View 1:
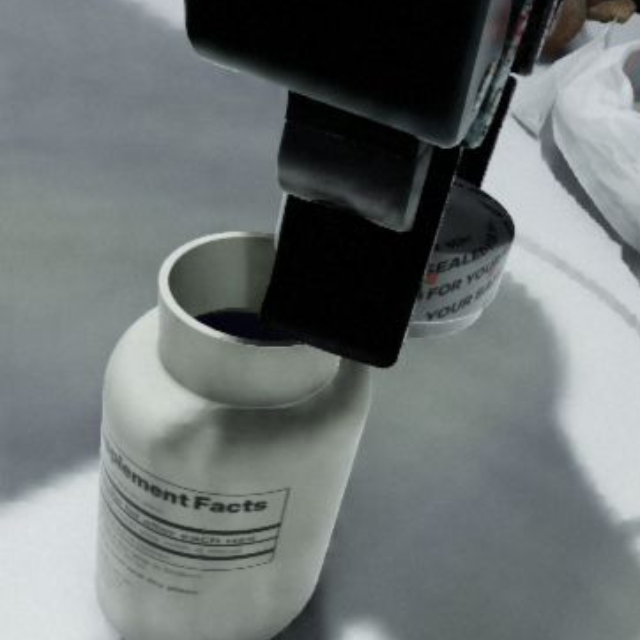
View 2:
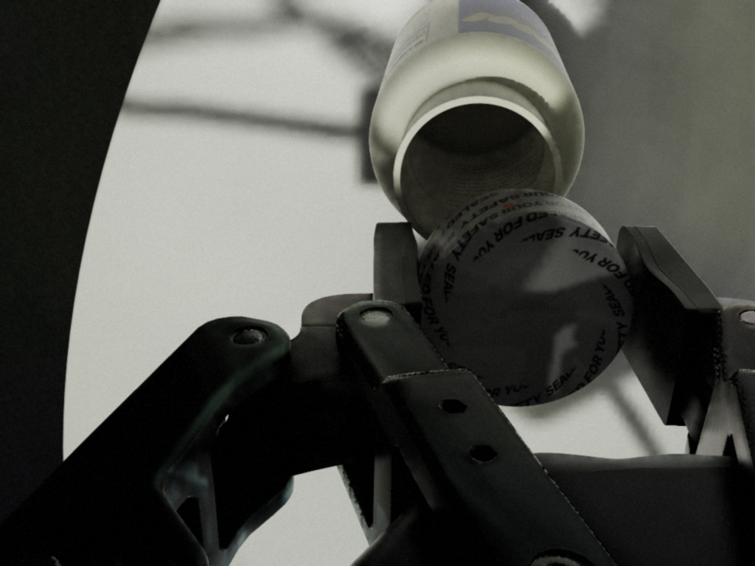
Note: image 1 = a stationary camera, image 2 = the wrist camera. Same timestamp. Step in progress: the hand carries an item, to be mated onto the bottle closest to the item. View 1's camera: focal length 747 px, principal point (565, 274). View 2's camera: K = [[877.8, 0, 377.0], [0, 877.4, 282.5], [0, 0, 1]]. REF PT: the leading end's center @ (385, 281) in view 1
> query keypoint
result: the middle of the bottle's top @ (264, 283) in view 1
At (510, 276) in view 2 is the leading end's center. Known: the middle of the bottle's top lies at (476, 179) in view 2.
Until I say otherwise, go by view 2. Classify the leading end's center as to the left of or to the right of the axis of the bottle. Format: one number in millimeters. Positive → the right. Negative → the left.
4.9
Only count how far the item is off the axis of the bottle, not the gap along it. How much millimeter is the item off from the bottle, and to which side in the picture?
4.9 mm to the right
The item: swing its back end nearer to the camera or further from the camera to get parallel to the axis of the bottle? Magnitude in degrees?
further, 2°
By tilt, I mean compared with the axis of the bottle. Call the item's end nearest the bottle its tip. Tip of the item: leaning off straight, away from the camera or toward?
Away
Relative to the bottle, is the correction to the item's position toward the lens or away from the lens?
Toward the lens
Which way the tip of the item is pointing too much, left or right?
It points too much to the left.
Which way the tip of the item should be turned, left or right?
It should be turned to the right.
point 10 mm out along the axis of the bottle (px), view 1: (273, 236)
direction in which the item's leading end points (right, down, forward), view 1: [-0.32, 0.86, 0.41]
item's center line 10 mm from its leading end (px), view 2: (519, 298)
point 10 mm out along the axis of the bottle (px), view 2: (477, 199)
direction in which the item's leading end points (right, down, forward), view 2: [-0.02, -0.42, 0.91]
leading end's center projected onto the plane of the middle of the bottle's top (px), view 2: (509, 267)
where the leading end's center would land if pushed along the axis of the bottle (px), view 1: (380, 297)
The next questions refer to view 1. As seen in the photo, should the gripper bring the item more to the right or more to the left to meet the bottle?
It should bring it more to the left.
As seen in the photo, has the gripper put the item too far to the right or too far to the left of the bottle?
It has put it too far to the right.
